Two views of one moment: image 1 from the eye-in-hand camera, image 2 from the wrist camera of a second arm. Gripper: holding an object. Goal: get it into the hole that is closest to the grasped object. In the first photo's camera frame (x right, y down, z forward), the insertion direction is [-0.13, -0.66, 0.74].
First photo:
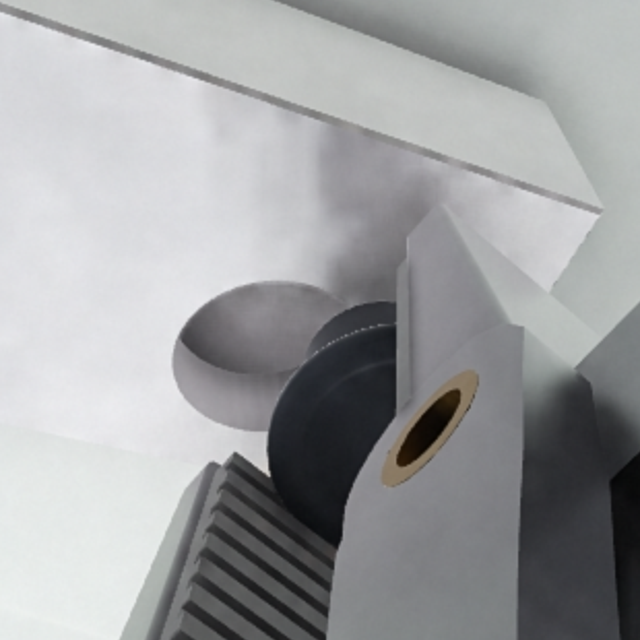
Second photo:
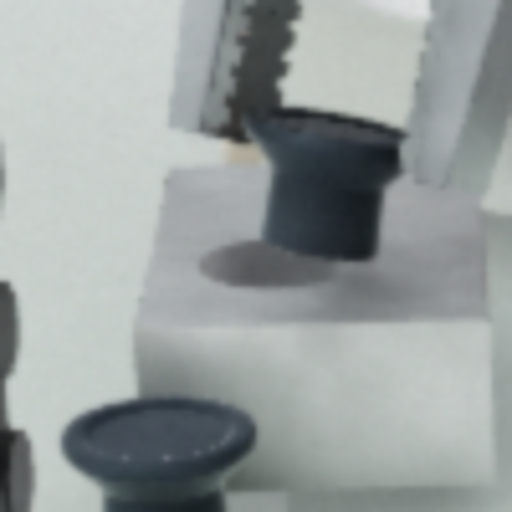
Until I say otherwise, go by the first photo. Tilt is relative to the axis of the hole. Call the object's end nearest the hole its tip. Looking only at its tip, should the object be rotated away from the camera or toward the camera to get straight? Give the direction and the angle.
Toward the camera, 14.2°
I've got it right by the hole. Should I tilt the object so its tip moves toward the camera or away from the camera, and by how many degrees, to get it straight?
Tip toward the camera, 14.2°
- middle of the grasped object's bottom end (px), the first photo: (378, 370)
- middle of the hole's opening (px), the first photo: (271, 360)
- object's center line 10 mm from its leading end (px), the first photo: (390, 415)
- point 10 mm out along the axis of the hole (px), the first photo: (280, 422)
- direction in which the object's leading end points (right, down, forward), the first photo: [-0.08, -0.46, 0.88]
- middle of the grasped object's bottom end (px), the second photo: (317, 246)
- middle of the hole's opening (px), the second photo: (276, 263)
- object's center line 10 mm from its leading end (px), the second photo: (329, 175)
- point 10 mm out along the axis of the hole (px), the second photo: (272, 194)
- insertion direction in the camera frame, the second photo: [-0.03, 0.91, 0.41]
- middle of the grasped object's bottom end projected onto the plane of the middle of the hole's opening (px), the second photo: (319, 284)
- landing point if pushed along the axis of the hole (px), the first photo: (370, 338)
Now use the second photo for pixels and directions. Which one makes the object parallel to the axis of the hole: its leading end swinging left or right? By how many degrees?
12.0° right
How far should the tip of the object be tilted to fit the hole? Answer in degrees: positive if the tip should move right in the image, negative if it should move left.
+12.0°
